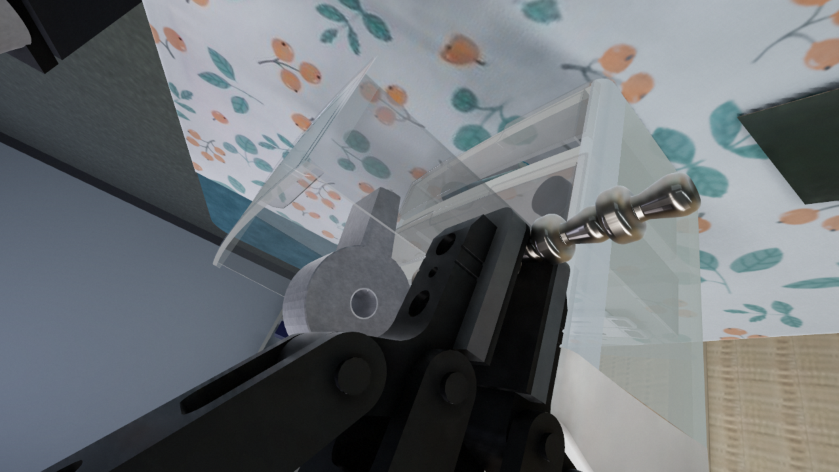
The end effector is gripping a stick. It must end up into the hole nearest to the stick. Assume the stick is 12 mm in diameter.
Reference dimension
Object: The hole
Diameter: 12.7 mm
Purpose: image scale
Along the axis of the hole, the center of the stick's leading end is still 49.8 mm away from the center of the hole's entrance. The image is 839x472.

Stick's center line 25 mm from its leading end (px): (476, 266)
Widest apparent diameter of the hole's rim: 28 px
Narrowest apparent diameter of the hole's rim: 25 px
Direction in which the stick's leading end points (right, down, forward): [-0.62, 0.32, 0.72]
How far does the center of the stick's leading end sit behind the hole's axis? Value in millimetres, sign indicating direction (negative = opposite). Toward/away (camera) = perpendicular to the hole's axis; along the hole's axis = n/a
-2.3
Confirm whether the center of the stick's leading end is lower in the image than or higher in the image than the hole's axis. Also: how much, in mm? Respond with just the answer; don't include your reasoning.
3.6 mm higher
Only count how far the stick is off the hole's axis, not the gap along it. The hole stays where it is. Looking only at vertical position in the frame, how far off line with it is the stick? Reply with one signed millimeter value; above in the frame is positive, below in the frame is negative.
+3.6 mm
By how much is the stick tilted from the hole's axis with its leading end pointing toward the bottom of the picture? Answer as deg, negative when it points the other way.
7
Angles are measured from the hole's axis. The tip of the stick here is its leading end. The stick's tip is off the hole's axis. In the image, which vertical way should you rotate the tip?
Up
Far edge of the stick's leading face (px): (436, 283)
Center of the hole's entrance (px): (364, 303)
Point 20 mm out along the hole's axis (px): (386, 300)
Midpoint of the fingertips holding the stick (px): (505, 264)
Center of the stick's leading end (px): (423, 285)
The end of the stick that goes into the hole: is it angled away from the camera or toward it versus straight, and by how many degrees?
Toward the camera, 4°
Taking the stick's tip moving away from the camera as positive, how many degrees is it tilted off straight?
-4°
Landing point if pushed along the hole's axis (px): (358, 296)
